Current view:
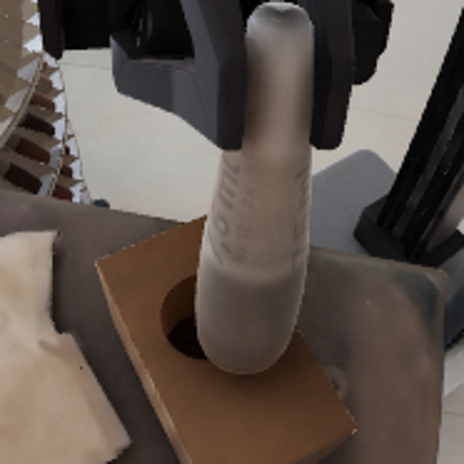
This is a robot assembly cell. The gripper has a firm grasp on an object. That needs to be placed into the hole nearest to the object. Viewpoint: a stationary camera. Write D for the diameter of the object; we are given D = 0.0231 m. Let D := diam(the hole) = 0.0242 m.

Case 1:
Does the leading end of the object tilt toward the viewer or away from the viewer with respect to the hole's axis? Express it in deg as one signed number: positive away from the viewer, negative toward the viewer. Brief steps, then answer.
If it were straight, the object would be seen about 22° from end-on
It's seen about 29° from end-on
Its top leans 29 - 22 = 7° away from the viewer, so its leading end points toward the viewer
So: -7
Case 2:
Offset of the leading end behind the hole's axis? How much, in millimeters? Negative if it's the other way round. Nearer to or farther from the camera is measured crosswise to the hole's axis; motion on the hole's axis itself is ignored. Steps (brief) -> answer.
Leading end at (242, 338), hole at (208, 315)
Gap along the axis ≈ 1.3 mm
Pushed straight in, it lands at (242, 340)
Its miss has a component of 20.7 px toward the viewer
Scale that way ≈ 3.68 px/mm
Offset = 20.7 / 3.68 = 5.6 mm
So: -5.6
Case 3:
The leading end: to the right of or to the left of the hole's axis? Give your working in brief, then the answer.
Leading end at (242, 338), hole at (208, 315)
Gap along the axis ≈ 1.3 mm
Pushed straight in, it lands at (242, 340)
Its miss has a component of 36.6 px to the right
Scale that way ≈ 4.01 px/mm
Offset = 36.6 / 4.01 = 9.1 mm
So: right
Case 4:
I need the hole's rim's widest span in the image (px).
96
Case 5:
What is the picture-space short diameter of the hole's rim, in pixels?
86
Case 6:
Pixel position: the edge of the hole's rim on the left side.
(160, 309)
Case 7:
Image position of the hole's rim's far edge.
(213, 273)
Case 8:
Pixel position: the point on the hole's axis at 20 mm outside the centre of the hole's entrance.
(210, 278)
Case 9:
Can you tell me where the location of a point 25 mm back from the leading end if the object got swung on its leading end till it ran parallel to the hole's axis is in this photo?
(251, 293)
